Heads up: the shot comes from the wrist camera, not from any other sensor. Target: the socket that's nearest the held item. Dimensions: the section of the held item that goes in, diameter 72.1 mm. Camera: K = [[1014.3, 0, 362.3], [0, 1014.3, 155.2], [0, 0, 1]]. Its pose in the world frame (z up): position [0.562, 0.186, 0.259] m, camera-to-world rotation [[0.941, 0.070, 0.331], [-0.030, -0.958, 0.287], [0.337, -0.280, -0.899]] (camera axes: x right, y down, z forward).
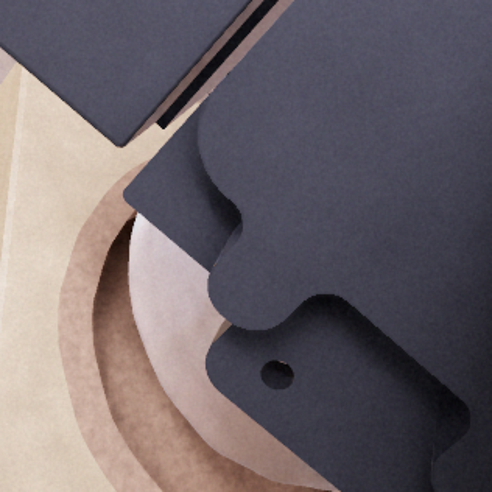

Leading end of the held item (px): (314, 289)
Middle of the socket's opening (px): (274, 343)
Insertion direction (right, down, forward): [-0.58, 0.43, 0.69]
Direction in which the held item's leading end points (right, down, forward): [-0.52, 0.41, 0.75]
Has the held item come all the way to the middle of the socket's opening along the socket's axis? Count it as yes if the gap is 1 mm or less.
No
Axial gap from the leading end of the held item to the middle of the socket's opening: 18.8 mm
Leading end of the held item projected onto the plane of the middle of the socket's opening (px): (260, 322)
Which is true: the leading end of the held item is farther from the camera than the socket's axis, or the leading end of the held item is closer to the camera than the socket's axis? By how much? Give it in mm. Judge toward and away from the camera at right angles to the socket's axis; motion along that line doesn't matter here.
Closer, 0.3 mm
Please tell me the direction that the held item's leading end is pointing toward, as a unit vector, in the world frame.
[-0.22, -0.16, -0.96]
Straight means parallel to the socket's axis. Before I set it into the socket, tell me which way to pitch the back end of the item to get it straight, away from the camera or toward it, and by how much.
Away from the camera by 5°
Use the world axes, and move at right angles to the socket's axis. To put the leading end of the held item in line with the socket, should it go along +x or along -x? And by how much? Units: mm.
+x, 2.7 mm
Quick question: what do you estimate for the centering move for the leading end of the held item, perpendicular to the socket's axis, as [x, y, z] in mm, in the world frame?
[2.7, -4.0, 0.0]
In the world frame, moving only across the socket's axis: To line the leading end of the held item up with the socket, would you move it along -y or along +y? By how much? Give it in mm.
-y, 4.0 mm
